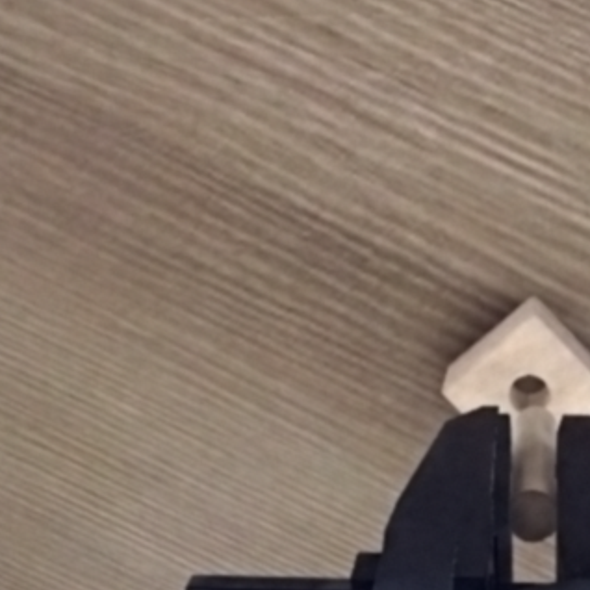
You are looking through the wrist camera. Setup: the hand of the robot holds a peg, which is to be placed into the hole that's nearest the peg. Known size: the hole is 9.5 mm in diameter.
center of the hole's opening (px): (529, 395)
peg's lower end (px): (536, 425)
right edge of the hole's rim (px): (549, 396)
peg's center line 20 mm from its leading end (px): (534, 459)
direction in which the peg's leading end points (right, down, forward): [0.06, -0.03, 1.00]
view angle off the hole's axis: 21°
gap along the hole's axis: 25.1 mm
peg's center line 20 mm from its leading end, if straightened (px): (536, 467)
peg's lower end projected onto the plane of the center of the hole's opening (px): (535, 383)

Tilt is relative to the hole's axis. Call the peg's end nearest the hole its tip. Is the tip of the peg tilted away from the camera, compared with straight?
Yes

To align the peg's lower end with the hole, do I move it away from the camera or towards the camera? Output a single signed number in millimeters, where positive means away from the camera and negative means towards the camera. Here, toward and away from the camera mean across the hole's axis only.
3.1

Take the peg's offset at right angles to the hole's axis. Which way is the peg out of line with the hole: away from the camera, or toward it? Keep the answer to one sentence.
It is out of line toward the camera.

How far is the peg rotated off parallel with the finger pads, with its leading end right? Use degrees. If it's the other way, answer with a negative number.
0
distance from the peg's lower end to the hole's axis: 3.4 mm
